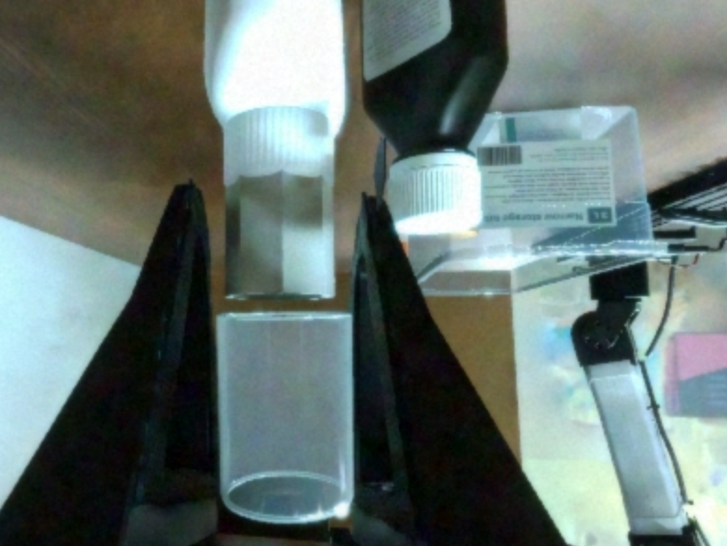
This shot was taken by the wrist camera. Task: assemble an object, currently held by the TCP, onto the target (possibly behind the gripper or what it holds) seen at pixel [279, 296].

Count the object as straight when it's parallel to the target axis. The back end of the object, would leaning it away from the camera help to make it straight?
No
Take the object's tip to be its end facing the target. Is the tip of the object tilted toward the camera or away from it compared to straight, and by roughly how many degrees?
Toward the camera, 4°
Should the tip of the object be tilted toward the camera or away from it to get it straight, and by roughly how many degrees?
Away from the camera, 4°
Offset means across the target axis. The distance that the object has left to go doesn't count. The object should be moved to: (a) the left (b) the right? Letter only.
a
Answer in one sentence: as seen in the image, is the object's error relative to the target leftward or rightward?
Its error is rightward.
